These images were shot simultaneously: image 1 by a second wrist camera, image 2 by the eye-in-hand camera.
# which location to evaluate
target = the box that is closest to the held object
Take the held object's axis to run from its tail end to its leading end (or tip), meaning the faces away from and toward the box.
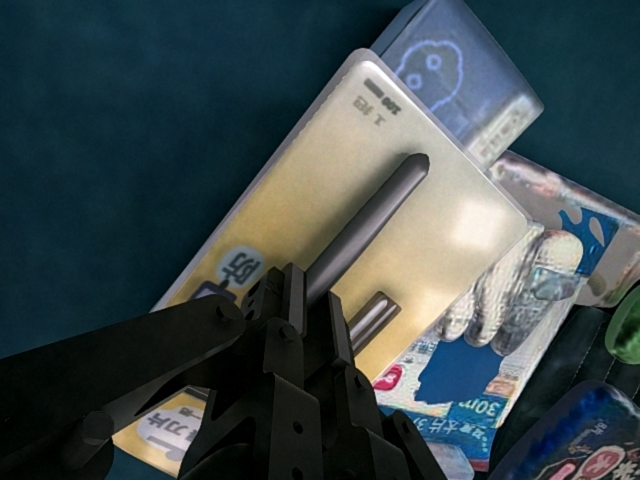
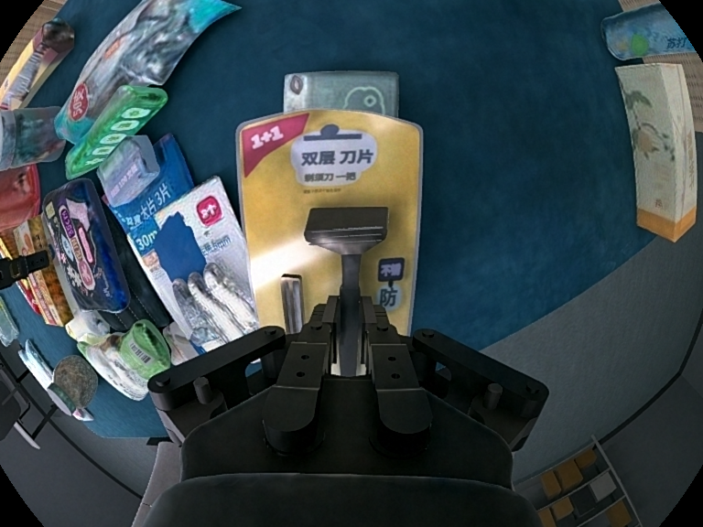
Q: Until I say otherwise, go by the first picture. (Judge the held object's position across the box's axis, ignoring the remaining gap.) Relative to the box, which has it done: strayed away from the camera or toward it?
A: away

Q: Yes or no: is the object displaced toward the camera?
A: No

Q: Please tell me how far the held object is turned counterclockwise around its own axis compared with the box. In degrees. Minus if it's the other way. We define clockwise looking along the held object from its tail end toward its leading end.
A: 2
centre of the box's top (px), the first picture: (298, 267)
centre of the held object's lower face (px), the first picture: (293, 324)
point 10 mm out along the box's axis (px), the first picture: (300, 276)
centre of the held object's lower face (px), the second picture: (332, 283)
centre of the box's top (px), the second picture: (335, 268)
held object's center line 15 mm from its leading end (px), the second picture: (330, 296)
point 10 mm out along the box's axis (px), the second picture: (334, 273)
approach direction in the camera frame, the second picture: [-0.01, -0.38, 0.92]
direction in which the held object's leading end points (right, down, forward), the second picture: [0.00, -0.38, 0.93]
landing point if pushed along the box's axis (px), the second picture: (335, 257)
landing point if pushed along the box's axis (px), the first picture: (288, 279)
